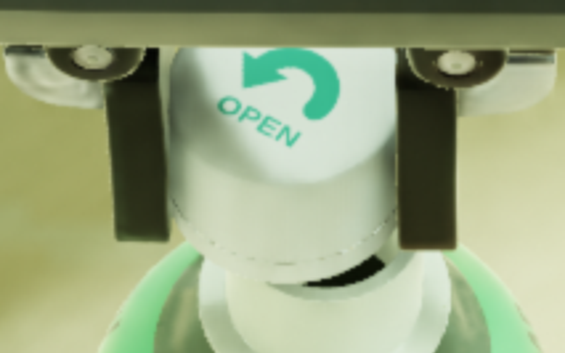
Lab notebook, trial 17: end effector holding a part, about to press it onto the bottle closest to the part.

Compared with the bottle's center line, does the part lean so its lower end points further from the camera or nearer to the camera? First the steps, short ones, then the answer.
If it were straight, the part would be seen about 31° from end-on
It's seen about 34° from end-on
Its back end leans 34 - 31 = 3° further from the camera, so its lower end points nearer to the camera
Answer: Nearer
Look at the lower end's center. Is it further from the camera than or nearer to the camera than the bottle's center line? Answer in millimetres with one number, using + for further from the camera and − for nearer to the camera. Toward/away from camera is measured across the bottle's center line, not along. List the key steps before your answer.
Lower end at [288, 182], bottle at [325, 214]
Gap along the axis ≈ 1.3 mm
Pushed straight on, it lands at [287, 187]
Its miss has a component of 26.2 px further from the camera
Scale that way ≈ 6.86 px/mm
Offset = 26.2 / 6.86 = 3.8 mm
Answer: 3.8
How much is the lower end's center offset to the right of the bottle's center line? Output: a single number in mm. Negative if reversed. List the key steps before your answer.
Lower end at [288, 182], bottle at [325, 214]
Gap along the axis ≈ 1.3 mm
Pushed straight on, it lands at [287, 187]
Its miss has a component of 37.6 px to the left
Scale that way ≈ 7.96 px/mm
Offset = 37.6 / 7.96 = 4.7 mm
Answer: -4.7
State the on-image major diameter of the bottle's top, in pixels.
200
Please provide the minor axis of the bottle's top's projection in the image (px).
172
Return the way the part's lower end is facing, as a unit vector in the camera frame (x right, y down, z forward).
[0.04, 0.56, 0.83]
